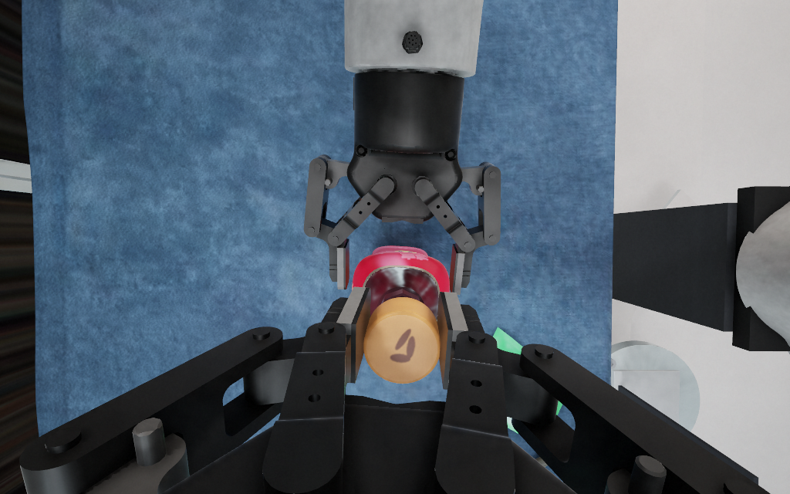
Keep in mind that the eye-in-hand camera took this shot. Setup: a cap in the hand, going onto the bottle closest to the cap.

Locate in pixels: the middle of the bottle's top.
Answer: [401, 317]
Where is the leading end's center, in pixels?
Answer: [402, 331]
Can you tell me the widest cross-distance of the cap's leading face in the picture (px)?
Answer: 71 px
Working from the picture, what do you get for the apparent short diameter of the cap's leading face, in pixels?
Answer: 67 px
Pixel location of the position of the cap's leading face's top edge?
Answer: [402, 296]
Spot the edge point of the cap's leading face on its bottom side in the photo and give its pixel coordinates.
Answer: [402, 364]
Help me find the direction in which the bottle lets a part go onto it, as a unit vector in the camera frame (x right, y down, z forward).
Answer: [0.01, -0.03, 1.00]
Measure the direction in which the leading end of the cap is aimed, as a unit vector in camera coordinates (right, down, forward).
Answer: [0.04, -0.16, 0.99]
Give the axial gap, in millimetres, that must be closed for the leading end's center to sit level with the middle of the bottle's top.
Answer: Unclear when looking along the axis: about 21 to 41 mm. A look from the side would settle it.
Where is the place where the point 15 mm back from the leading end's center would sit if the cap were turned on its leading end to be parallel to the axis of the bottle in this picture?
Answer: [403, 341]
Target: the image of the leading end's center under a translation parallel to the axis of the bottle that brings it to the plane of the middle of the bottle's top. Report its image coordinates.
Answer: [402, 316]
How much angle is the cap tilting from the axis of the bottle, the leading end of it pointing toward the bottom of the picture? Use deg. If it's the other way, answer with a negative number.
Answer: -7
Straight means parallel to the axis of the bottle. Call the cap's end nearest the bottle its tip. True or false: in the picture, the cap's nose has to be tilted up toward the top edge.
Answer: False
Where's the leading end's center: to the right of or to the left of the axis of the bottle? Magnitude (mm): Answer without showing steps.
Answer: 0 mm
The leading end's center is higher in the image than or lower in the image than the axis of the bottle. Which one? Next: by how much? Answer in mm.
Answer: Higher, 1 mm
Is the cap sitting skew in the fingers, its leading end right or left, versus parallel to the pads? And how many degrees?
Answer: Left, 1 deg
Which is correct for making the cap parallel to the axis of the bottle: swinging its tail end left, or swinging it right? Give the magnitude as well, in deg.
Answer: Right, 2 deg
